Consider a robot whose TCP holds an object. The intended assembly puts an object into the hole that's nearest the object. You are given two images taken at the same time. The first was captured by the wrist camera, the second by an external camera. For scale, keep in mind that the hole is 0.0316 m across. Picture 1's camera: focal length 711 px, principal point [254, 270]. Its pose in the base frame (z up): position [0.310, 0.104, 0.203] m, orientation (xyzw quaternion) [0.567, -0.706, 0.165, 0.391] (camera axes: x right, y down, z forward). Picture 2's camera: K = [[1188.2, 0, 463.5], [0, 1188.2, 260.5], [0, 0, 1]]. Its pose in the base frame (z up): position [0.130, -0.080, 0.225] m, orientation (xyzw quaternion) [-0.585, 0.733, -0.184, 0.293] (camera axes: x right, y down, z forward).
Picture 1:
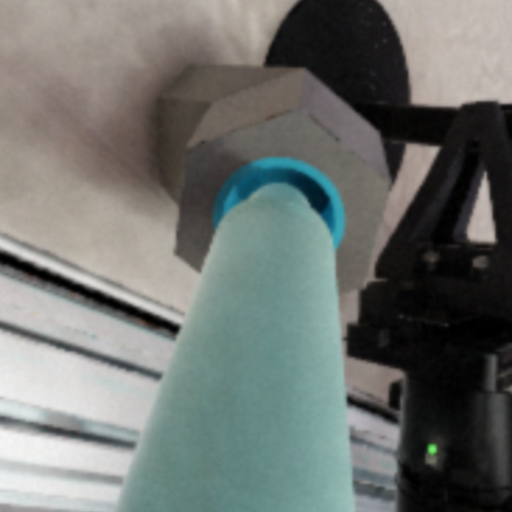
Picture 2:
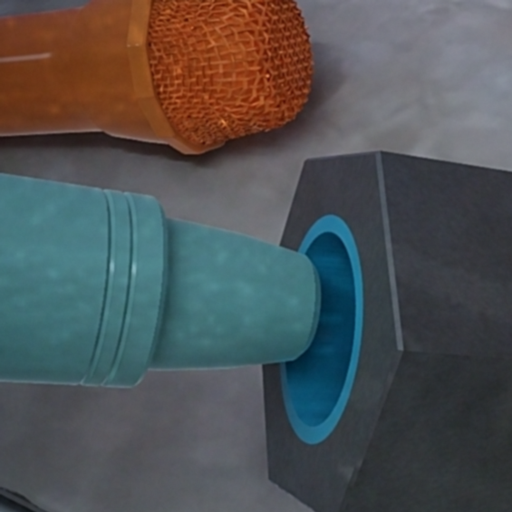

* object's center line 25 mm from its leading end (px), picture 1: [273, 248]
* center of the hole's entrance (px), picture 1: [278, 221]
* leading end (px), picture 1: [278, 210]
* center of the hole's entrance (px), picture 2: [318, 328]
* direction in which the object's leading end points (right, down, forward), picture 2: [0.89, 0.11, 0.45]
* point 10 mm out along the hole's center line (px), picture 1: [276, 235]
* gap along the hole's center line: 1.8 mm
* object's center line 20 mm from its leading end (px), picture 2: [183, 295]
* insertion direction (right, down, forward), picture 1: [0.09, -0.45, 0.89]
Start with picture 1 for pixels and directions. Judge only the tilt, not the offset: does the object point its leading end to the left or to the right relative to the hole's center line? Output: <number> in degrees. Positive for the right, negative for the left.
0
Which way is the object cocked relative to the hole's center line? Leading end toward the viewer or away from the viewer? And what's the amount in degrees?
away, 1 deg
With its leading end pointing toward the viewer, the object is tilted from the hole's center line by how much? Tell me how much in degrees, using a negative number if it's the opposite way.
-1
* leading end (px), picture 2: [304, 308]
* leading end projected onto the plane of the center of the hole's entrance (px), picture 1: [279, 208]
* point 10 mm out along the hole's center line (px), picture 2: [258, 323]
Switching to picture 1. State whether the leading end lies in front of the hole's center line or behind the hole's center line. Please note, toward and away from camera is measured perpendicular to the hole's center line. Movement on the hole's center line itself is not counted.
in front
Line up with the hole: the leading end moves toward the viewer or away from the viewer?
away
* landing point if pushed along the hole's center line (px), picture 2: [315, 308]
